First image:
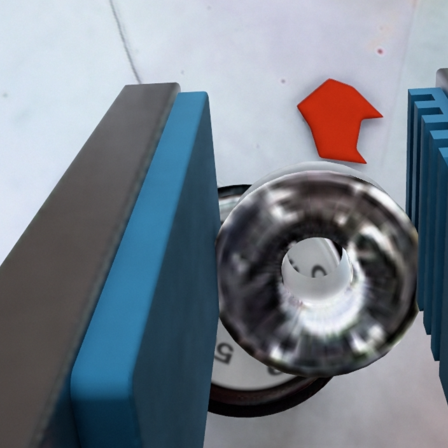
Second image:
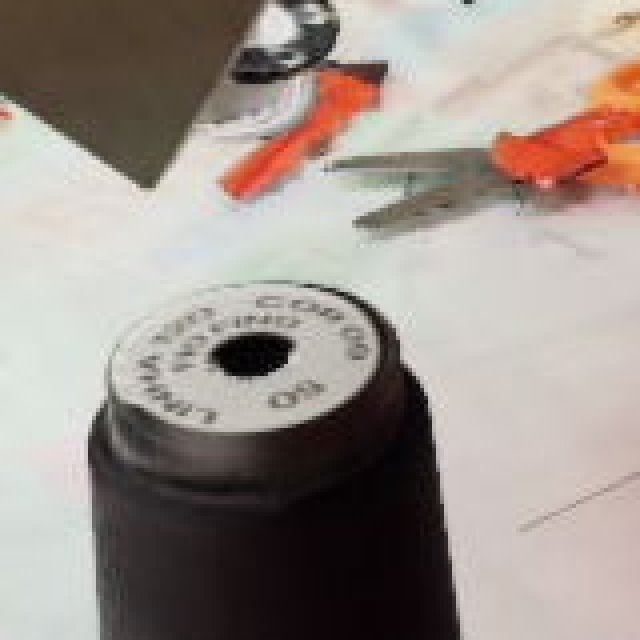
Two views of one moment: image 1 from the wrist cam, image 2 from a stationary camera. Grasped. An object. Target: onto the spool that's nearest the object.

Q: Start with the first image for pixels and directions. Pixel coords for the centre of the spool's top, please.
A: (248, 297)
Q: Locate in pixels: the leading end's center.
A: (314, 251)
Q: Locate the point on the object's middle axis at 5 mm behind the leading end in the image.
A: (316, 263)
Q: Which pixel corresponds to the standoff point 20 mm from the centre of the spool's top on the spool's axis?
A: (255, 295)
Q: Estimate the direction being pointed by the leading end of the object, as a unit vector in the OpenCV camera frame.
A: [0.03, -0.20, 0.98]
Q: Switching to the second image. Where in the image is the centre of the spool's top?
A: (253, 357)
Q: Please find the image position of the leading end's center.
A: (217, 78)
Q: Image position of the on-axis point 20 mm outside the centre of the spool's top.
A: (238, 192)
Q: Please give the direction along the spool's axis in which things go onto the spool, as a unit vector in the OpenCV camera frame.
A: [0.03, 0.92, 0.40]
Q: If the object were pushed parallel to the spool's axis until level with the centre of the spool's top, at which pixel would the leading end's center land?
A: (239, 319)
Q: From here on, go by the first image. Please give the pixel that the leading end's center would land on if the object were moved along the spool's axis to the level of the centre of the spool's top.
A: (290, 265)
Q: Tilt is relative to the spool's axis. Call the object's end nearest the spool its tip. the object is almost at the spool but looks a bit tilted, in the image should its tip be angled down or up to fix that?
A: its tip should be angled down.
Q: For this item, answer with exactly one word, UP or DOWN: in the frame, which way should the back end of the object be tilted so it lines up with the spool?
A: UP
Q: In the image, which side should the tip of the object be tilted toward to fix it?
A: Left
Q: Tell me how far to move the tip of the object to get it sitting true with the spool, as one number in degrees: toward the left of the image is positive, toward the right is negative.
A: 6°
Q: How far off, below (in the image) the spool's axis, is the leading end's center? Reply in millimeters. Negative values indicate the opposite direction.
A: -4.8
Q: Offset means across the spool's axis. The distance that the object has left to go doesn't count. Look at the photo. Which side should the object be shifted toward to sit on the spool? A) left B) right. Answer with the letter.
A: A
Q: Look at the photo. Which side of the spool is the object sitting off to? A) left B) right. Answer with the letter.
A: B
